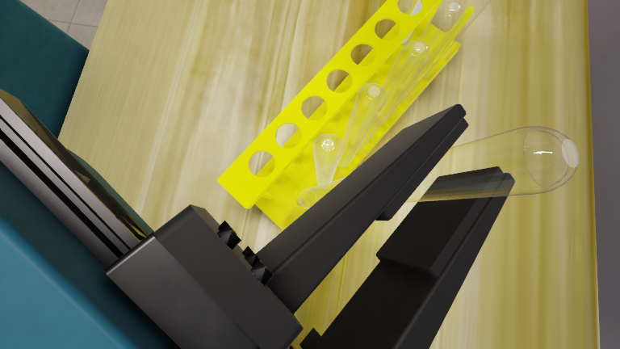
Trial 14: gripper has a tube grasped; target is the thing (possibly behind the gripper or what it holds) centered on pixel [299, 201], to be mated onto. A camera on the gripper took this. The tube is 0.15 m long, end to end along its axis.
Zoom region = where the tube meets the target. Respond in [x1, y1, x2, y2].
[260, 150, 360, 250]
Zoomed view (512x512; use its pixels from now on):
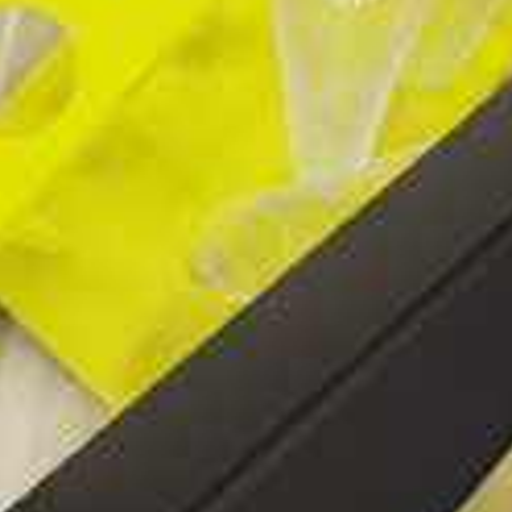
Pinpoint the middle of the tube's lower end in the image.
(246, 249)
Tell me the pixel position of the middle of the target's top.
(203, 263)
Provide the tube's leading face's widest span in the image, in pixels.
101
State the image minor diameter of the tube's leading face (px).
93
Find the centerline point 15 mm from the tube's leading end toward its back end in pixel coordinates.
(283, 243)
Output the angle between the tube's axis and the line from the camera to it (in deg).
20
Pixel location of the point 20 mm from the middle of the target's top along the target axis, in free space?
(192, 254)
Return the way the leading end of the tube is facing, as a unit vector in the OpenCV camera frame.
[-0.35, 0.15, 0.92]
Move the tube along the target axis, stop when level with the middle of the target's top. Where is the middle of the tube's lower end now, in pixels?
(247, 251)
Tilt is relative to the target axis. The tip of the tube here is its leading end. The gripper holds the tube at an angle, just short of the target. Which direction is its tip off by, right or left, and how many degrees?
Left, 23 degrees
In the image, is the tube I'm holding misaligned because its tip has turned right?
No
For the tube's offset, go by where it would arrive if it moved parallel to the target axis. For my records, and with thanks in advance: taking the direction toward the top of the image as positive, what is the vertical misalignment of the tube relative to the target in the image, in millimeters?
+1.7 mm
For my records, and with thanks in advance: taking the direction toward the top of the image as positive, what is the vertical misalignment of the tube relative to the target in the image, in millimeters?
+1.7 mm
